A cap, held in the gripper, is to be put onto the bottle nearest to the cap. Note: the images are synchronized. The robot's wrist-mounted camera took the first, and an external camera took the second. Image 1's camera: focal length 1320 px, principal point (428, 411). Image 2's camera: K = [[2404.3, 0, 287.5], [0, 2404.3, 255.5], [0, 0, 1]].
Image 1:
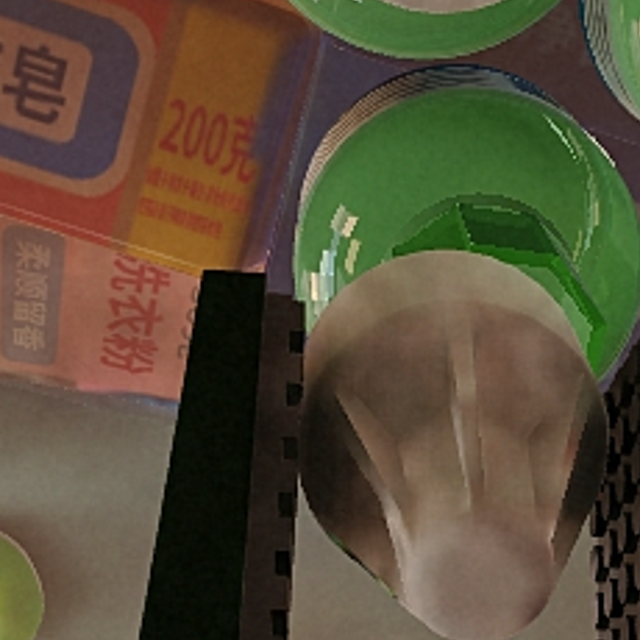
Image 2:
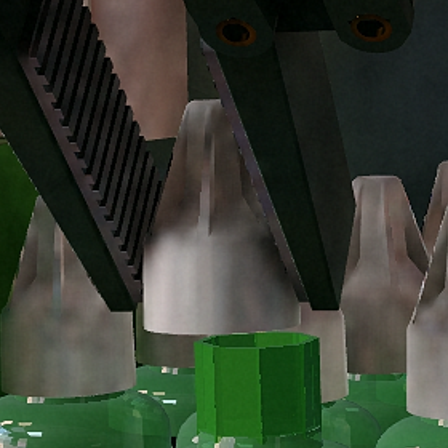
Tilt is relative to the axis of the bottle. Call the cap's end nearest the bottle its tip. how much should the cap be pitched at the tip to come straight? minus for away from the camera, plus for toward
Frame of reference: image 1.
+2°
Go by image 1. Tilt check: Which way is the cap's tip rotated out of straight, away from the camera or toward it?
The tip is rotated 2° away from the camera.
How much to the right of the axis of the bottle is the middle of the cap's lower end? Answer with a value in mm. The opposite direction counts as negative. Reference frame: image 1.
-5.9
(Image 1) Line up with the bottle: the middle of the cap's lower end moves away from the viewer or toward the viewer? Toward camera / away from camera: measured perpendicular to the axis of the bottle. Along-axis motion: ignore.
Toward
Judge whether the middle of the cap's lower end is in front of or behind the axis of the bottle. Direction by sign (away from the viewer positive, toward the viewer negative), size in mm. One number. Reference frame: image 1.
1.4
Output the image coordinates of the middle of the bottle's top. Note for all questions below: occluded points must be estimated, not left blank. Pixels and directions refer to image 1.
(496, 350)
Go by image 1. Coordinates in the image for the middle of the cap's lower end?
(441, 389)
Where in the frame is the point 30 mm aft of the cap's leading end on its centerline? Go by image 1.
(469, 526)
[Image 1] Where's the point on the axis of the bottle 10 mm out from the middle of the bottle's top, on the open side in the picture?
(508, 388)
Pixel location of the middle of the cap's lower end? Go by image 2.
(222, 327)
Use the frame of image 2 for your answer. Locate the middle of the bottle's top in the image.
(256, 339)
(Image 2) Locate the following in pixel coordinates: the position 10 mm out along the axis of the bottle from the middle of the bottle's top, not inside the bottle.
(254, 282)
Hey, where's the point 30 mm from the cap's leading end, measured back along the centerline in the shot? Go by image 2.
(216, 153)
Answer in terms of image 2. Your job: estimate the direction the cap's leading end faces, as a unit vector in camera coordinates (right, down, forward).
[0.03, 1.00, 0.08]
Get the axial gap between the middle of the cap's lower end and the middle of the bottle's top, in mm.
2.6 mm
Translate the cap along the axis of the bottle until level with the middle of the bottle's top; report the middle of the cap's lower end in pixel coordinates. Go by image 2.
(222, 342)
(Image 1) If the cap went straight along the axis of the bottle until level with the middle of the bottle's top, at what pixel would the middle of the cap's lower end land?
(439, 380)
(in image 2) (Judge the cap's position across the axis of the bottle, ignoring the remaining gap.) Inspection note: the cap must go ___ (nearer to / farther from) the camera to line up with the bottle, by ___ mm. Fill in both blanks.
Farther from, 1.7 mm
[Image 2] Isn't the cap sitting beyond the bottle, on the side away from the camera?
No
